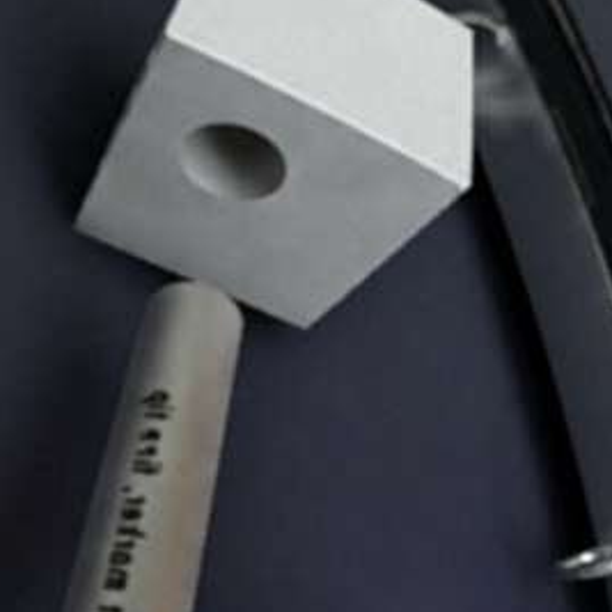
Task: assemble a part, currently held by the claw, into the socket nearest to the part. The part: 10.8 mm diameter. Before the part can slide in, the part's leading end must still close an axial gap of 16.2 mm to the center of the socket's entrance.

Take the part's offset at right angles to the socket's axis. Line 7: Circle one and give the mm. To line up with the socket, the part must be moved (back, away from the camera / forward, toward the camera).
Forward, toward the camera, 7.5 mm

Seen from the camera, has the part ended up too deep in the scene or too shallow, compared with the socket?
Too deep

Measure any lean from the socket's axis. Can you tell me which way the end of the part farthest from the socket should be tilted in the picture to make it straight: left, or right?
Left

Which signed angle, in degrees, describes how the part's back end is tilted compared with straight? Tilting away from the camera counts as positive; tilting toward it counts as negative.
-12°

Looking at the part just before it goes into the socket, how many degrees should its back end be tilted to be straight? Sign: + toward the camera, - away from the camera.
-12°

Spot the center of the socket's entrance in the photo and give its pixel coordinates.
(232, 163)

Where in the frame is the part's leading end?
(195, 312)

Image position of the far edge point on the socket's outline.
(222, 197)

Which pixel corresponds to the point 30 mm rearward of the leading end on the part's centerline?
(140, 552)

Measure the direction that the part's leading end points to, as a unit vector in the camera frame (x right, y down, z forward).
[0.14, -0.73, 0.66]

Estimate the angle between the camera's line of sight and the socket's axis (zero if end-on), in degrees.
47°

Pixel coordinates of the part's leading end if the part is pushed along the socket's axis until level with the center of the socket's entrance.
(226, 204)

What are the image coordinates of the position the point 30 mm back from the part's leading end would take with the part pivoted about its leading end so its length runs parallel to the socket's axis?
(122, 570)
